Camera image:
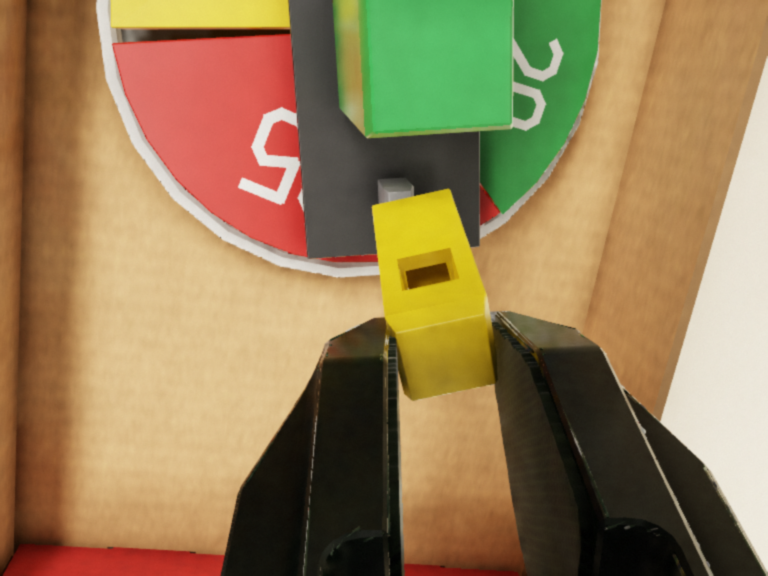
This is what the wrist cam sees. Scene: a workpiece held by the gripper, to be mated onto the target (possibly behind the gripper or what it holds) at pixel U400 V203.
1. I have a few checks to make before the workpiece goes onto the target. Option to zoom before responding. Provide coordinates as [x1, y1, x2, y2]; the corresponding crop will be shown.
[320, 140, 510, 330]
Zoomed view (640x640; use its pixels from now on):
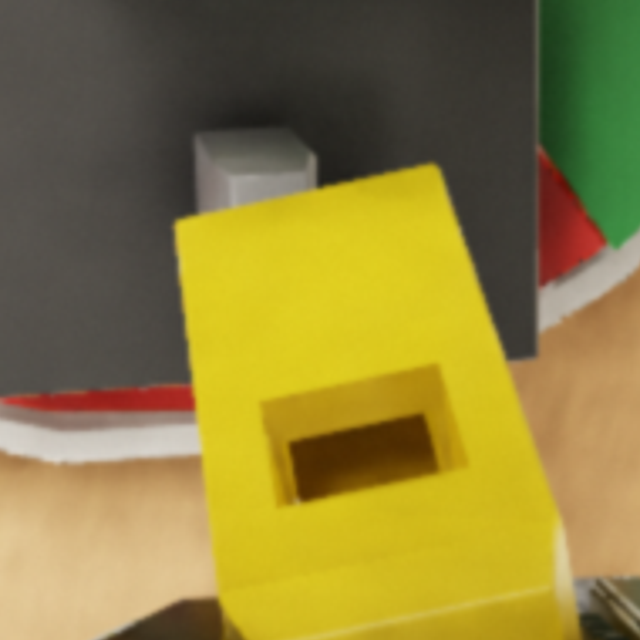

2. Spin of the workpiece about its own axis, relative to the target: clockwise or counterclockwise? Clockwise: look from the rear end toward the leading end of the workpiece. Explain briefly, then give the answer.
Across its leading end, its midline runs from (201, 335) to (458, 279)
Matched to the target, that would run from (198, 313) to (460, 301)
So it's rolled about 11° counterclockwise
Final answer: counterclockwise

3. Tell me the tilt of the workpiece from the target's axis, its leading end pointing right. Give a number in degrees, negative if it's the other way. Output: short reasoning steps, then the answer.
Leading end at (329, 307)
30 mm back along its center line: (400, 618)
If it were straight, that would be at (447, 471)
The difference has a component of 39.4 px left
At about 23.09 px/mm, that's 39.4 / 23.09 = 1.7 mm
Its rear end leans asin(1.7 / 30) = 3° that way, so its leading end points right
Final answer: 3

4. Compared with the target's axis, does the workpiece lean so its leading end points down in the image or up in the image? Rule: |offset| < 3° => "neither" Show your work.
Leading end at (329, 307)
30 mm back along its center line: (400, 618)
If it were straight, that would be at (447, 471)
The difference has a component of 152.1 px down in the image
At about 22.24 px/mm, that's 152.1 / 22.24 = 6.8 mm
Its rear end leans asin(6.8 / 30) = 13° that way, so its leading end points up in the image
Final answer: up

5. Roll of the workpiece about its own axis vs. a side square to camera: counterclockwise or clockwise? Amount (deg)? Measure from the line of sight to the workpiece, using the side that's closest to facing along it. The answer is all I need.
clockwise, 1°

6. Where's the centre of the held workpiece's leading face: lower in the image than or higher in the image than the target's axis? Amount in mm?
lower, 0.5 mm

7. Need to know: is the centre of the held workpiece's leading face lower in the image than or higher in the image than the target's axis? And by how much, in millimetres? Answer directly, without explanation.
lower, 0.5 mm

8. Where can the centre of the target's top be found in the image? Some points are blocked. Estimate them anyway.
(270, 213)

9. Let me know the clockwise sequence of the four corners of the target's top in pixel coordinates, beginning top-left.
(222, 169), (315, 164), (318, 255), (226, 262)

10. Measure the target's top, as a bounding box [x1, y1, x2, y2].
[222, 164, 318, 262]

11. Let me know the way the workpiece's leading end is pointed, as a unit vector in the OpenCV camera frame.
[-0.06, -0.51, 0.86]

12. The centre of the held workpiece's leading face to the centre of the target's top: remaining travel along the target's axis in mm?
Hard to tell from nearly end-on: probably 12 to 29 mm. A look from the side would help.

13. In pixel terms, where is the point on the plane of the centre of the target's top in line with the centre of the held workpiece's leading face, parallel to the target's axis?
(267, 220)

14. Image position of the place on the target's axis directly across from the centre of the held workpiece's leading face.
(333, 298)
